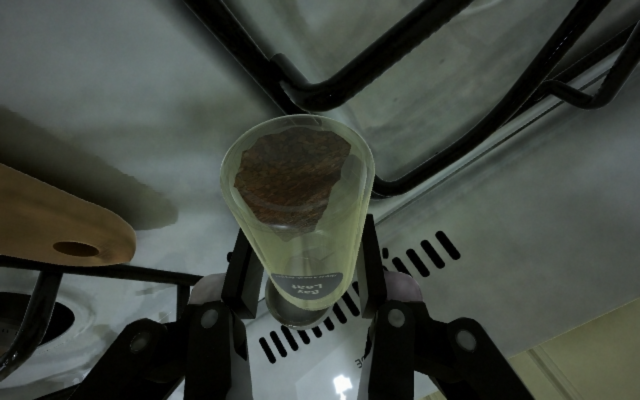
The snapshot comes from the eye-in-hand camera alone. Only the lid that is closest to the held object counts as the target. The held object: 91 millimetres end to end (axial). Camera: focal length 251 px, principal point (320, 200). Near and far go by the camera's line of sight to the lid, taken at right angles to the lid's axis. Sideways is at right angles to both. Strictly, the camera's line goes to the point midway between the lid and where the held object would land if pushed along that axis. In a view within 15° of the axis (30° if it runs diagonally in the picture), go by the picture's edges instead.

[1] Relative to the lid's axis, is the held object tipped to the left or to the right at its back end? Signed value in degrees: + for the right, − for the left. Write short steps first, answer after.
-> Leading end at (314, 274)
50 mm back along its center line: (307, 231)
If it were straight, that would be at (297, 233)
The difference has a component of 9.6 px to the right
At about 2.51 px/mm, that's 9.6 / 2.51 = 3.8 mm
Its back end leans asin(3.8 / 50) = 4° that way, so its leading end points to the left
Answer: 4
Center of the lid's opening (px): (299, 287)
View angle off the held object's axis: 19°
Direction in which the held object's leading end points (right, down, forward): [0.04, 0.58, 0.81]
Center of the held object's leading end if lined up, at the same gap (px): (293, 279)
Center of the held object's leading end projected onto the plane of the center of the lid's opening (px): (317, 283)
